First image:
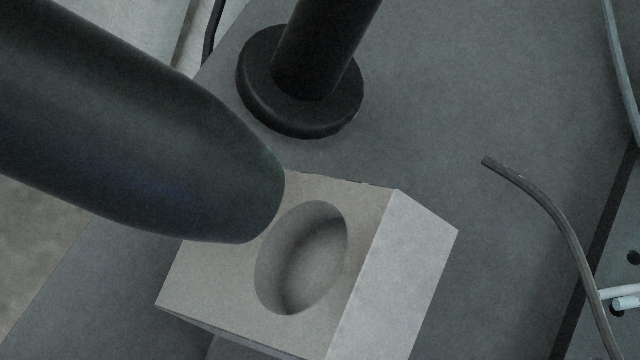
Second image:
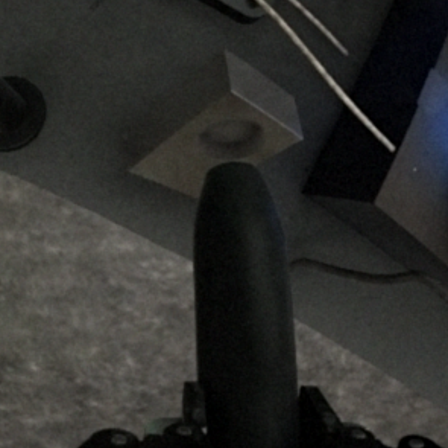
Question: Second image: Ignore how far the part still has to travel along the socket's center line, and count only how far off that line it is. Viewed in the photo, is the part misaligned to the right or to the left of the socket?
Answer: Left
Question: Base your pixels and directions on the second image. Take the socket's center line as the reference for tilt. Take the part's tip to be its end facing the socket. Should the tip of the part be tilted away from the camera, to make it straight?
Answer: Yes
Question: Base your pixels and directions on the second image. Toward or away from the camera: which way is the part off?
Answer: Toward the camera
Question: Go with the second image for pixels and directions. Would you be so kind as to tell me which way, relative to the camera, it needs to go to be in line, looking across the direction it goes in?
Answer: Away from the camera
